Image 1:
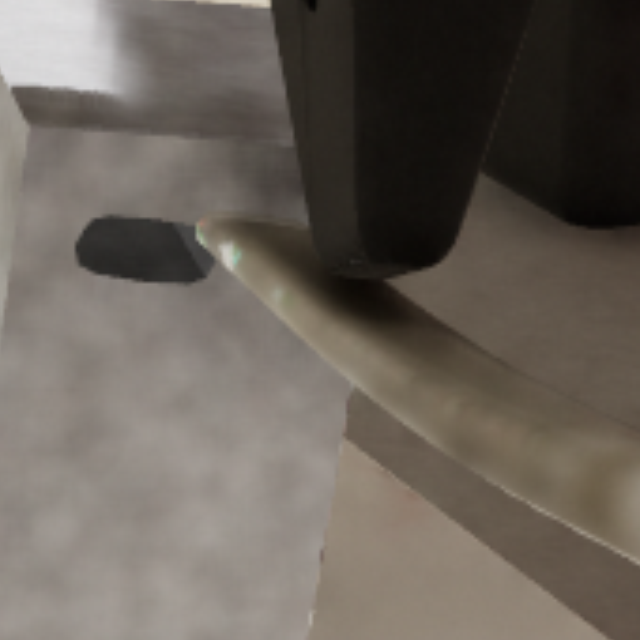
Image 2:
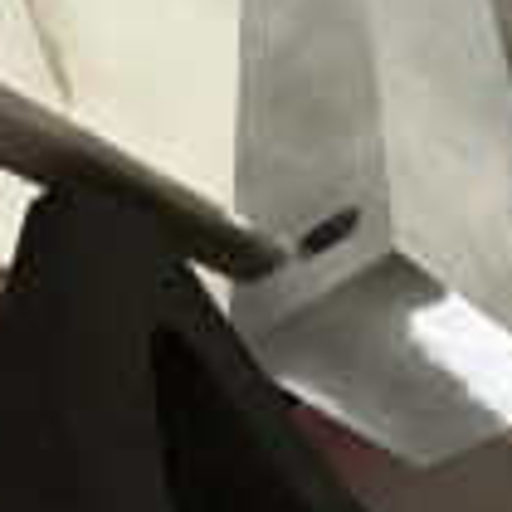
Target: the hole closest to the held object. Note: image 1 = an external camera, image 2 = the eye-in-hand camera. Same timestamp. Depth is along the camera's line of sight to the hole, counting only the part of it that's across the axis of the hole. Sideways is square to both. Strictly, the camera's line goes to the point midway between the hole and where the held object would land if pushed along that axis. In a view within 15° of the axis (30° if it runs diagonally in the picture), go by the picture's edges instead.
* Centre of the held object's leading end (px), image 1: (251, 232)
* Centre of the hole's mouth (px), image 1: (145, 250)
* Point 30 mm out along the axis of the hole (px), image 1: (245, 428)
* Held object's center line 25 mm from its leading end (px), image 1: (378, 316)
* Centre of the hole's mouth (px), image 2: (327, 234)
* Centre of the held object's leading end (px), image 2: (273, 267)
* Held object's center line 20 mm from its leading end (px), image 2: (125, 198)
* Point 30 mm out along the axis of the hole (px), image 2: (116, 78)
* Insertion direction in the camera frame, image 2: [0.71, 0.55, 0.44]
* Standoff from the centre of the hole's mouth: 2.2 mm
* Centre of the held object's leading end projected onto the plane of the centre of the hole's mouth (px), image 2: (286, 277)
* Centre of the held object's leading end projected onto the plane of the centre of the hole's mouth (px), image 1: (243, 221)
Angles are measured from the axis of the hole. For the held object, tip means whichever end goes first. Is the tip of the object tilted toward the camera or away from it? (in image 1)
away
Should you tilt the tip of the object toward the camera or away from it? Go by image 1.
toward
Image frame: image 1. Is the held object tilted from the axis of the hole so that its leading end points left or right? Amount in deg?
8° left
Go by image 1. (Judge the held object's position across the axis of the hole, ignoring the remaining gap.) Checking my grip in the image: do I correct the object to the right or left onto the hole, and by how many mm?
Left, 6.3 mm
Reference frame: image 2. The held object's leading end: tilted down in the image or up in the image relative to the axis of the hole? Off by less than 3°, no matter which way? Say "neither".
Up
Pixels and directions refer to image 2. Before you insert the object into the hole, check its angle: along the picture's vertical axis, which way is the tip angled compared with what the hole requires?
Up
